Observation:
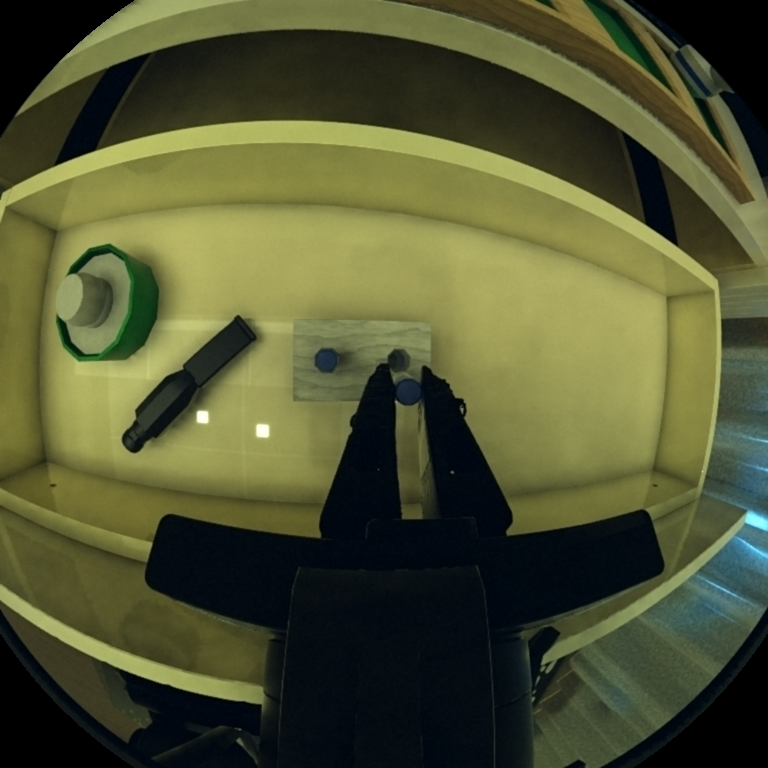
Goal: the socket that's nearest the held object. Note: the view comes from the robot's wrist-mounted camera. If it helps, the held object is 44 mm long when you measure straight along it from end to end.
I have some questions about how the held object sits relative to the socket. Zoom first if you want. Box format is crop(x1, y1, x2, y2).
crop(330, 320, 450, 440)
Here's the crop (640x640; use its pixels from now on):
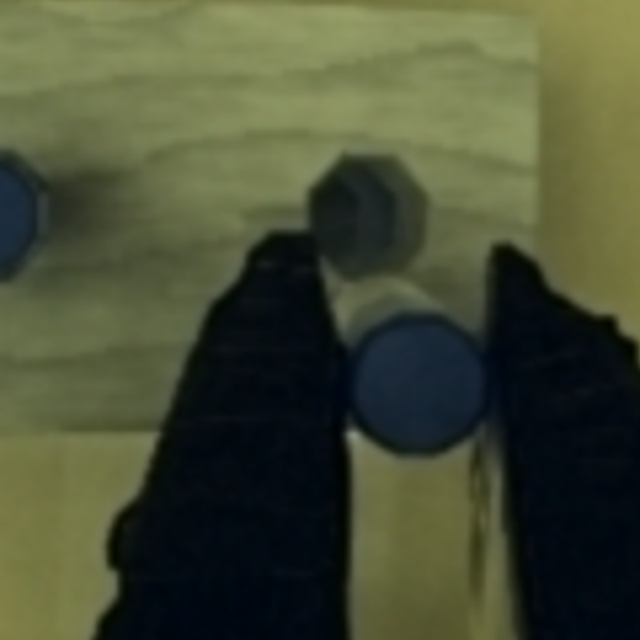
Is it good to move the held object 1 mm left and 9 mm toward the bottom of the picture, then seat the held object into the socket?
Not yet. That move goes the wrong way. Tilt the held object's tail end 10° right, pivoting on its leading end. Shift the held object 1 mm left and 9 mm toward the top of the picture. Then slide it straight in.
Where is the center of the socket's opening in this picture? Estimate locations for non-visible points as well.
(368, 218)
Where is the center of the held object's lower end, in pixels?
(380, 328)
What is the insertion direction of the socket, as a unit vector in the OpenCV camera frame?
[-0.17, -0.08, 0.98]
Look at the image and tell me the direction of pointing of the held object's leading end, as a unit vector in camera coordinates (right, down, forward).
[0.00, -0.08, 1.00]
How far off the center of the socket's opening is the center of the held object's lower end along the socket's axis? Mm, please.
Hard to tell when looking along the axis: probably 0 to 13 mm. A side view would help.
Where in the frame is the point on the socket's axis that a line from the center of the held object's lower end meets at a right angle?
(371, 218)
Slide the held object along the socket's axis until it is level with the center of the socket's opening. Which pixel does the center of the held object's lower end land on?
(377, 327)
